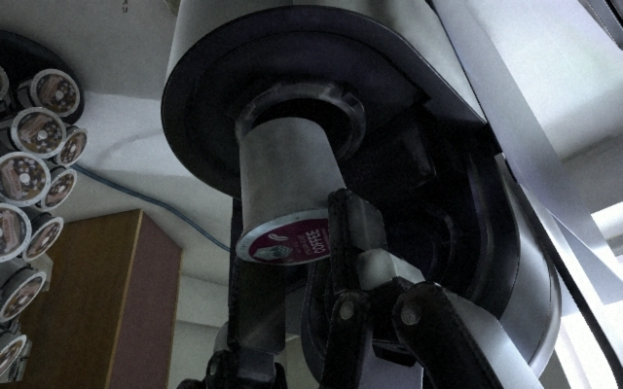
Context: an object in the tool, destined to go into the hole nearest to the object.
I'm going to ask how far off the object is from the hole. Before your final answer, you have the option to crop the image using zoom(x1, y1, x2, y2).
zoom(160, 0, 460, 300)
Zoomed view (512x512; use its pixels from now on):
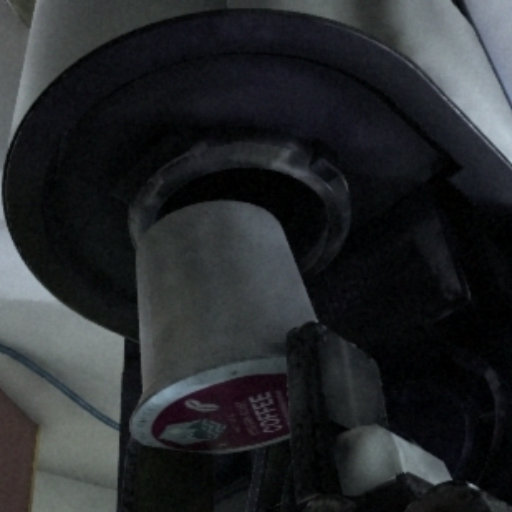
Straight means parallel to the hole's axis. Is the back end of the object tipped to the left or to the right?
right
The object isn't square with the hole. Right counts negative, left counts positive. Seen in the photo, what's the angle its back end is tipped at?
-7°
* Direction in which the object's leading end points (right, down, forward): [-0.20, -0.86, 0.47]
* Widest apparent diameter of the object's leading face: 149 px
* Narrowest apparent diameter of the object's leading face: 89 px
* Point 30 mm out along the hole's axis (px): [250, 332]
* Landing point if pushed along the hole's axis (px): [209, 232]
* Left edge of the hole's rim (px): [152, 244]
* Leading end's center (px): [210, 248]
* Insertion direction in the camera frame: [-0.08, -0.81, 0.58]
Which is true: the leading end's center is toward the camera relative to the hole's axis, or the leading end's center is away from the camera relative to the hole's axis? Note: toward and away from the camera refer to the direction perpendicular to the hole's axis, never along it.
Toward
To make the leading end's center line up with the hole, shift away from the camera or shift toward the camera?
Away
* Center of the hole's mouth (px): [242, 237]
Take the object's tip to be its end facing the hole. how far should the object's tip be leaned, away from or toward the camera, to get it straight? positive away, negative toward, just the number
+7°
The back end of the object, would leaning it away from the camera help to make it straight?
No
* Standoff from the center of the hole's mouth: 5.3 mm
